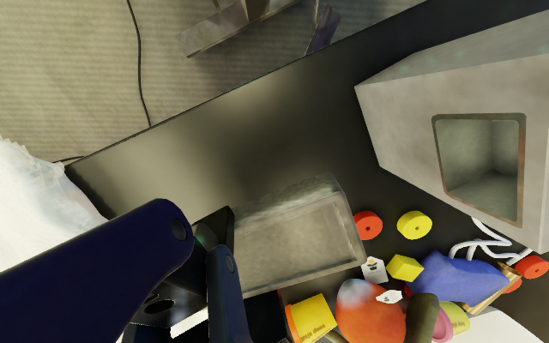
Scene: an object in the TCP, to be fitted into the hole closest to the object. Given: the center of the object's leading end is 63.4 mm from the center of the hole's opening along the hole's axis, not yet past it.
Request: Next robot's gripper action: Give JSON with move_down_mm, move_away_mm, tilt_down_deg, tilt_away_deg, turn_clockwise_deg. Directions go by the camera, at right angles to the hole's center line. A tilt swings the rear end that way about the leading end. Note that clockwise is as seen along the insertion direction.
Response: {"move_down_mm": 4.5, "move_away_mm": 2.2, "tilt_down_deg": 8, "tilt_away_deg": -3, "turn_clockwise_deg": 1}
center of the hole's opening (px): [472, 166]
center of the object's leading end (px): [348, 213]
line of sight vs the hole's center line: 54°
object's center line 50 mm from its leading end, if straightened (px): [268, 251]
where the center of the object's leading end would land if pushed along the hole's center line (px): [468, 157]
